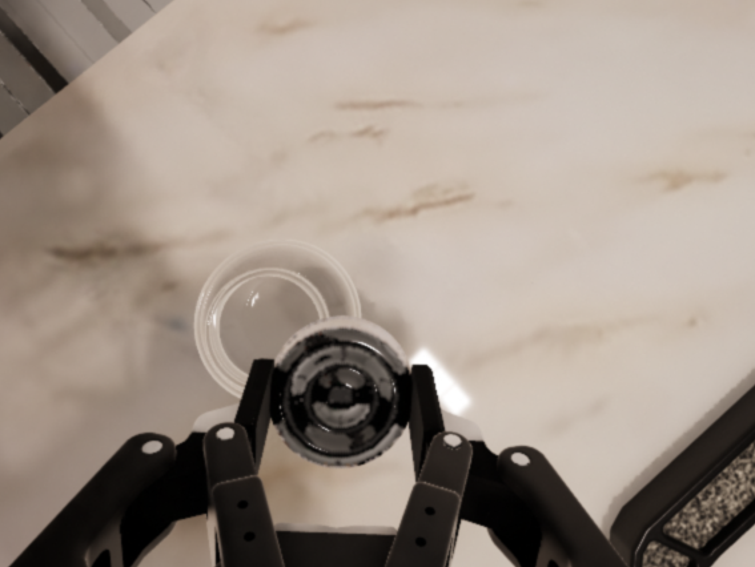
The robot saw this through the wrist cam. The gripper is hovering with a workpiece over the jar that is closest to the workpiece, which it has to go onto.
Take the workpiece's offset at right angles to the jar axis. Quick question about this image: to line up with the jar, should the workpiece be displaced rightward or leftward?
It should be displaced leftward.
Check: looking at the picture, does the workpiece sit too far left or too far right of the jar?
Too far right
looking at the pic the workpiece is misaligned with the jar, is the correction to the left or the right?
to the left
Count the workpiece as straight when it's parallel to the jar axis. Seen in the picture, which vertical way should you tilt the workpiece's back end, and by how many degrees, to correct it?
Up, 8.9°
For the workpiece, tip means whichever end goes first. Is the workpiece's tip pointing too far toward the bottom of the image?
No
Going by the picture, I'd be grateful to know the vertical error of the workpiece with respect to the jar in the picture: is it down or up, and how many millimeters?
Down, 19.2 mm
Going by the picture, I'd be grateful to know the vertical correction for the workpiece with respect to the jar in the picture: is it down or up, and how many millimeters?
Up, 19.2 mm
